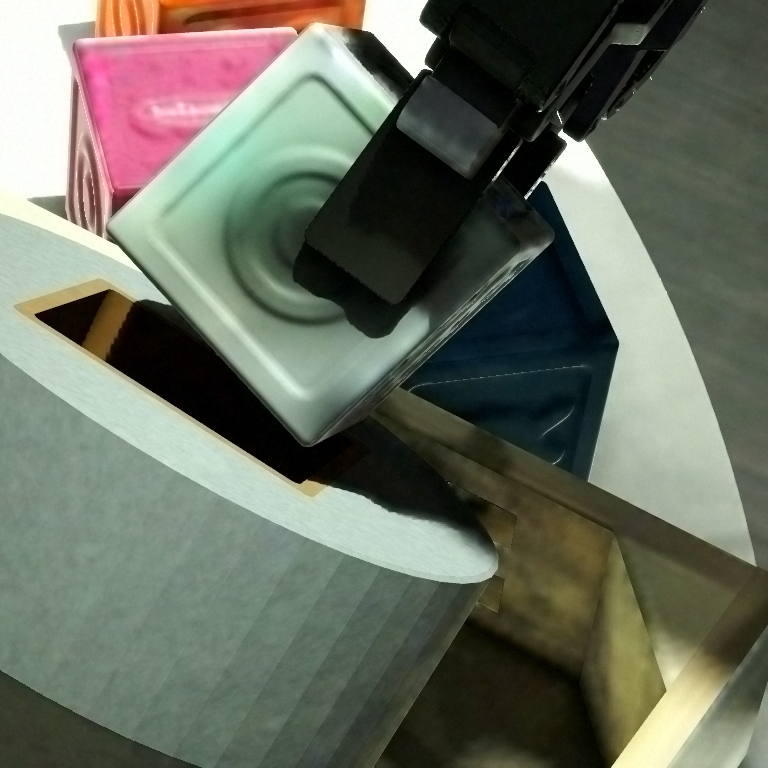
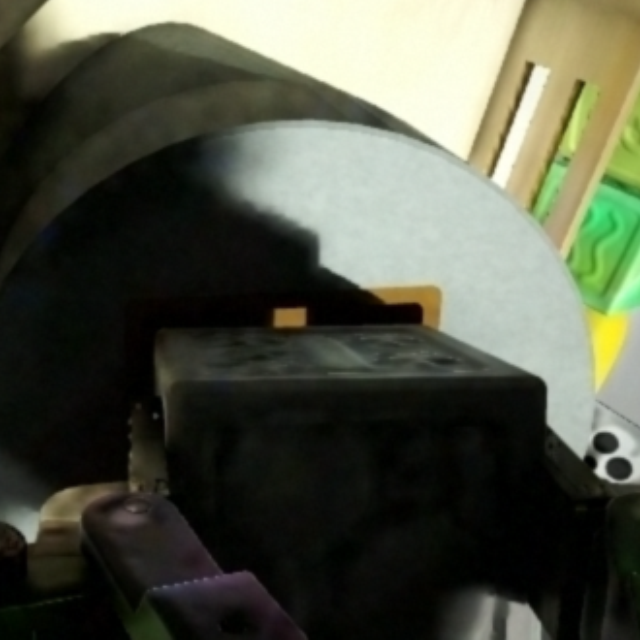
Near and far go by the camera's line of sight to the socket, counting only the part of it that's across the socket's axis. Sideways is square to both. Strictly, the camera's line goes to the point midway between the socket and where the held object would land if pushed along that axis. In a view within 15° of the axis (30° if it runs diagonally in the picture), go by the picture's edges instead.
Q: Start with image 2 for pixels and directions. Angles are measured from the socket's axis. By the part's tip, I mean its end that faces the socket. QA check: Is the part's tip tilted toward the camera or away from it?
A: The tip is tilted 14.5° away from the camera.

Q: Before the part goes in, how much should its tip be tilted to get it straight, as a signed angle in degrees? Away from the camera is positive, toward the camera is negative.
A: -14.5°

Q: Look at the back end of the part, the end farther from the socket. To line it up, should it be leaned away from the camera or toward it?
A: Away
